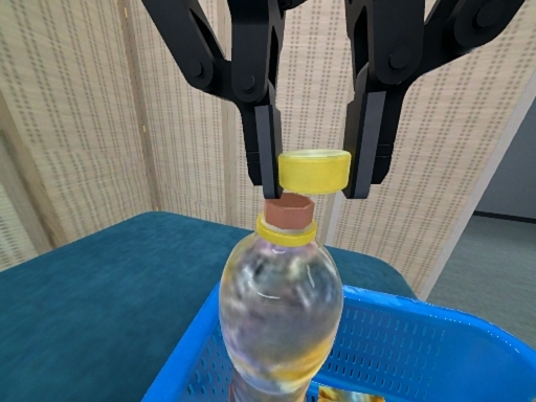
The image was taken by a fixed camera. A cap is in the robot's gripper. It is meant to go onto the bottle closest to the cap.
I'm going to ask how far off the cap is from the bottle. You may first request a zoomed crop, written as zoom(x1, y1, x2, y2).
zoom(240, 100, 420, 280)
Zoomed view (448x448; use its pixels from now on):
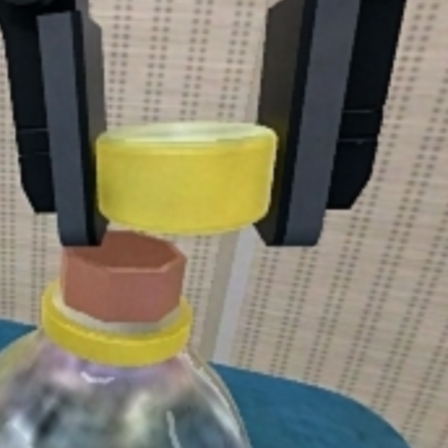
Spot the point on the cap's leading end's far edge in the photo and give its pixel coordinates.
(177, 188)
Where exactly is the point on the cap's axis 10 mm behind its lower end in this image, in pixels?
(181, 152)
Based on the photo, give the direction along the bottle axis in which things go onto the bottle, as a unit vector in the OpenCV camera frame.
[-0.06, 0.93, 0.35]
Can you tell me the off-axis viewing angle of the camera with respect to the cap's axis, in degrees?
73
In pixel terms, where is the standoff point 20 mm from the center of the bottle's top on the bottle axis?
(134, 141)
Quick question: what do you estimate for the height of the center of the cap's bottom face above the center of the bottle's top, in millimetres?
8.8
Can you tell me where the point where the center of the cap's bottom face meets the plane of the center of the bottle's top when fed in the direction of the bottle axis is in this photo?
(171, 254)
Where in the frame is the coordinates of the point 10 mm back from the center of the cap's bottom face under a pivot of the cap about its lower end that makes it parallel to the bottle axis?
(187, 152)
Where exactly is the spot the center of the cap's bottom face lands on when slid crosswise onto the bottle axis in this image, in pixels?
(127, 203)
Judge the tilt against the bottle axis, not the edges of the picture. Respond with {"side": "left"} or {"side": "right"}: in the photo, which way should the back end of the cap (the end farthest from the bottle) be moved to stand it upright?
{"side": "right"}
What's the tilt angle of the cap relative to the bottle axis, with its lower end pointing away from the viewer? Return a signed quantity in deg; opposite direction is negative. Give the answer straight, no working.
3
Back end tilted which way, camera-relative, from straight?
Toward the camera.
